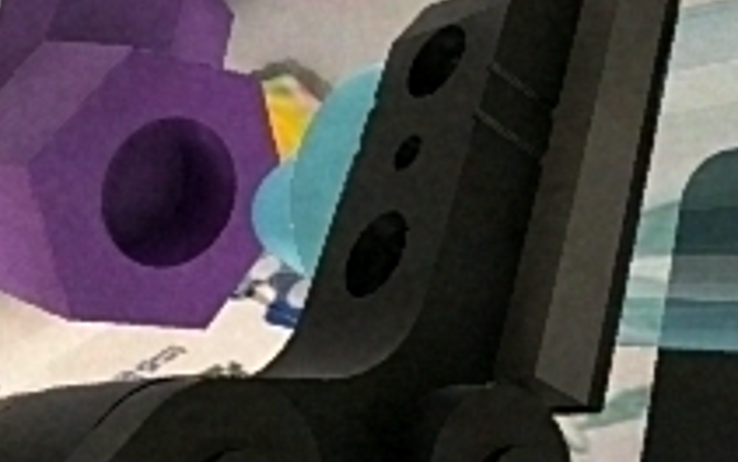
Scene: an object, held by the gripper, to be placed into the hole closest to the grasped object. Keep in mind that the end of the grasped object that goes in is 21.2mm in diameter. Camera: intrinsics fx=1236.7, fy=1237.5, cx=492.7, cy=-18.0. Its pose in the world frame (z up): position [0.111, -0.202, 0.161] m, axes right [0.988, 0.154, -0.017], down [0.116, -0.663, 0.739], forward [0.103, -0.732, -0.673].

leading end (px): (288, 212)
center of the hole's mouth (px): (171, 192)
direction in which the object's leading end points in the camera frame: [-0.65, 0.19, 0.73]
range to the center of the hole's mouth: 19.3 cm
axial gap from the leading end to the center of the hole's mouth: 34.7 mm
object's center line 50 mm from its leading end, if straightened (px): (581, 278)
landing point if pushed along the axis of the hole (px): (153, 182)
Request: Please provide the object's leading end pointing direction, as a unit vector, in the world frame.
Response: [-0.55, -0.76, -0.35]
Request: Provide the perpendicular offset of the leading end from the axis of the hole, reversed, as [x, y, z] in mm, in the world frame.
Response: [2.5, -2.3, -0.1]
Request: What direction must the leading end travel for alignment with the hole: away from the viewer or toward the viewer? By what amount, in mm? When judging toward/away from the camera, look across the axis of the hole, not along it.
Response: away, 3.3 mm
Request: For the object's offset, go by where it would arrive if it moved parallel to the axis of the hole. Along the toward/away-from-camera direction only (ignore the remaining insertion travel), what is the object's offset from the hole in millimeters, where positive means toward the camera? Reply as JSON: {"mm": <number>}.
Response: {"mm": 3.3}
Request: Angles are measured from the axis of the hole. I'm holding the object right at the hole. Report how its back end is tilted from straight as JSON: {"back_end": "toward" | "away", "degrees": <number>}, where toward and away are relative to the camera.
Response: {"back_end": "toward", "degrees": 5}
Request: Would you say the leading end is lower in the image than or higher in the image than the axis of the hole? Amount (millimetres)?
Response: higher, 0.7 mm
